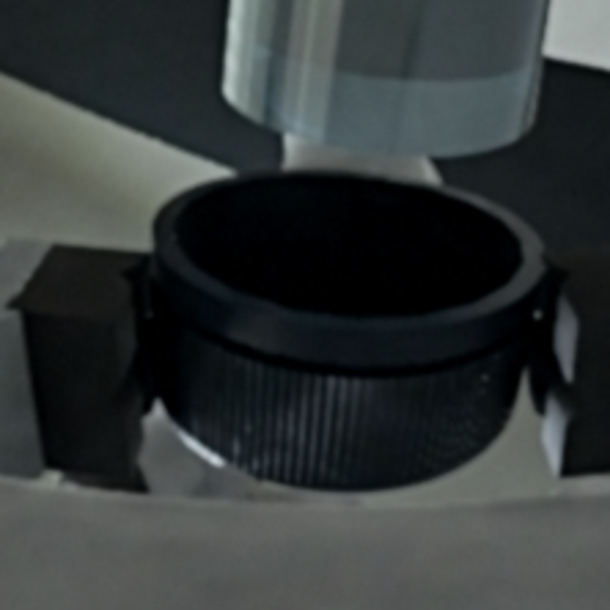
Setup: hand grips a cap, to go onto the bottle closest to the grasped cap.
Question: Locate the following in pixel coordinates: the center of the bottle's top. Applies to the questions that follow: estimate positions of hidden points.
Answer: (379, 95)
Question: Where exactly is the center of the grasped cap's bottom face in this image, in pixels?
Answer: (349, 233)
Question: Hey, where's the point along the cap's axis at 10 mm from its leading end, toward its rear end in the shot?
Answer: (341, 318)
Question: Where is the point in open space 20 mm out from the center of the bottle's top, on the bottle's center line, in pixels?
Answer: (359, 259)
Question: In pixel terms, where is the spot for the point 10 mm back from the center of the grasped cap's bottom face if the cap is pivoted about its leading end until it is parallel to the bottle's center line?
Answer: (339, 315)
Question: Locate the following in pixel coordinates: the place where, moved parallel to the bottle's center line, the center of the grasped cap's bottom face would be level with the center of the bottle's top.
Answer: (362, 126)
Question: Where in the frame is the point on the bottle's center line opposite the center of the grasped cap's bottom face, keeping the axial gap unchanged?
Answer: (367, 194)
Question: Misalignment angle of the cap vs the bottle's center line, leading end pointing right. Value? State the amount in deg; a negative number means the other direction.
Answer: -2
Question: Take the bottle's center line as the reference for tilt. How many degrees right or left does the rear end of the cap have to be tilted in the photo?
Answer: 2° left.
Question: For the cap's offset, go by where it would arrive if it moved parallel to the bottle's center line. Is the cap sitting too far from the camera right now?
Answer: No
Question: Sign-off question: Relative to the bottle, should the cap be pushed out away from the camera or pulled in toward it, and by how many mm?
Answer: Out away from the camera, 10 mm
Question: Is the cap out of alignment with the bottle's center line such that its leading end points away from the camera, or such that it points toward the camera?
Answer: Away
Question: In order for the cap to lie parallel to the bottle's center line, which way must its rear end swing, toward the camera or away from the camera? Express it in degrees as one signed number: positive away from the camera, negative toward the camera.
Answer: +4
